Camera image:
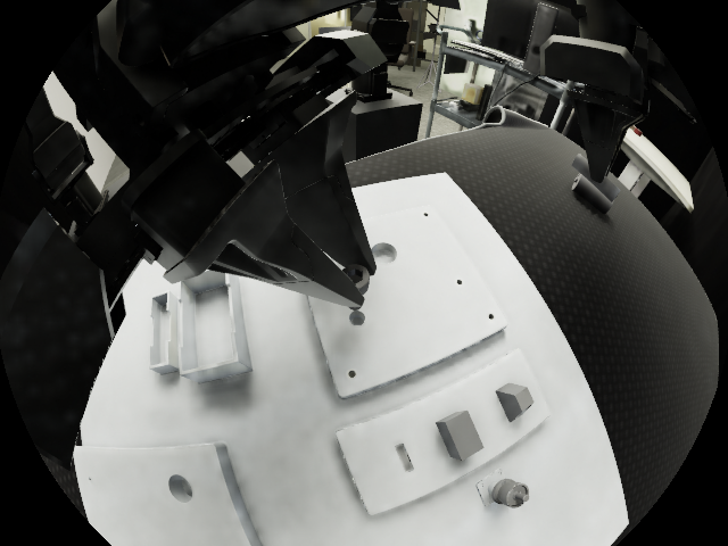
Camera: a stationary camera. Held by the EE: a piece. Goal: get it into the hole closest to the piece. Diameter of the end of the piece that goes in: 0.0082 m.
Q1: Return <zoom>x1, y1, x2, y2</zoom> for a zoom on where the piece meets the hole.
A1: <zoom>290, 240, 410, 360</zoom>
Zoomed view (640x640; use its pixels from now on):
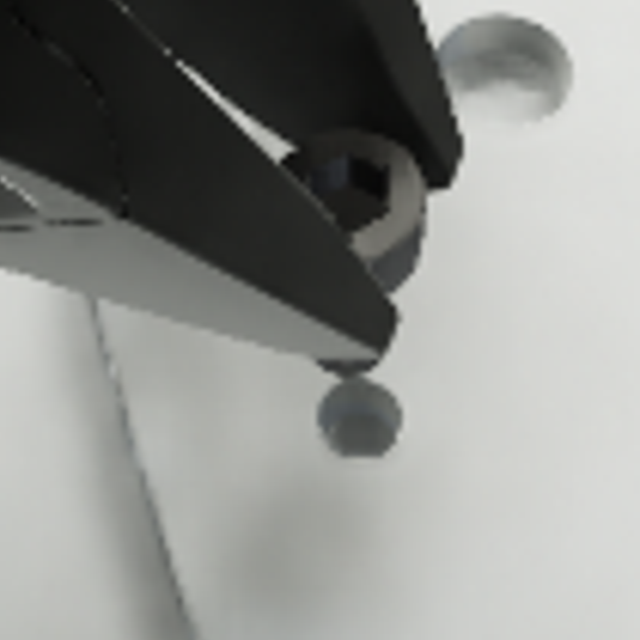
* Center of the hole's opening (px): (359, 418)
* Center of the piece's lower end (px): (348, 339)
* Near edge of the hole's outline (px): (360, 458)
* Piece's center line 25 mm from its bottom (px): (347, 212)
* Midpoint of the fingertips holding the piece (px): (379, 257)
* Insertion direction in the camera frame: [-0.02, 0.54, 0.84]
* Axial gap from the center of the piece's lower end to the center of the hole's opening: 11.0 mm
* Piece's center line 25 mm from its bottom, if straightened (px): (346, 207)
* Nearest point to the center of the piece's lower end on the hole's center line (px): (359, 375)
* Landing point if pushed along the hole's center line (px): (348, 385)
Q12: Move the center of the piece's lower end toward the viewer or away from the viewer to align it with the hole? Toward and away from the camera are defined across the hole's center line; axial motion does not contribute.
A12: Toward
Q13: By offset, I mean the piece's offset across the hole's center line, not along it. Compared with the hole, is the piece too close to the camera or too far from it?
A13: Too far
